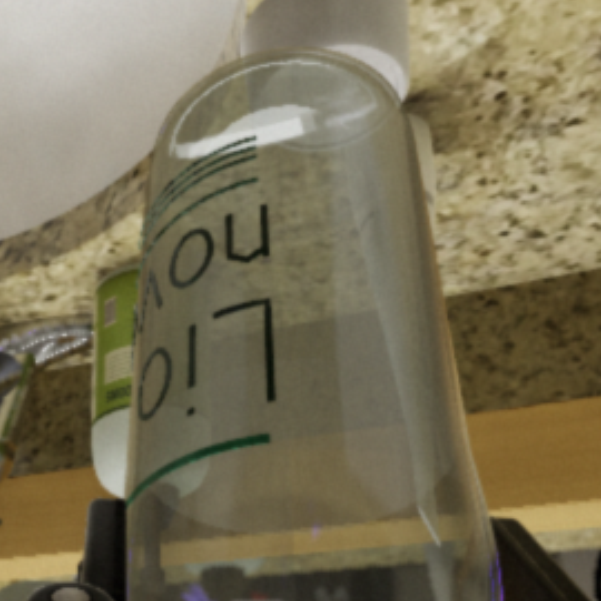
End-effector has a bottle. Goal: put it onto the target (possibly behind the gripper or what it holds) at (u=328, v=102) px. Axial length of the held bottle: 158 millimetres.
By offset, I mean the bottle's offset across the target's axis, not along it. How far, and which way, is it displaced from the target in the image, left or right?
12 mm left
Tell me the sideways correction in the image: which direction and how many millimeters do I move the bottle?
Right, 12 mm
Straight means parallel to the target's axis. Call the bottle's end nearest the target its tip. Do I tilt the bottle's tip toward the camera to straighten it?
Yes.
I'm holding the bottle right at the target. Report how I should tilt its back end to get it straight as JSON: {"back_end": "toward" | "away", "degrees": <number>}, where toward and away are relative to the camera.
{"back_end": "away", "degrees": 11}
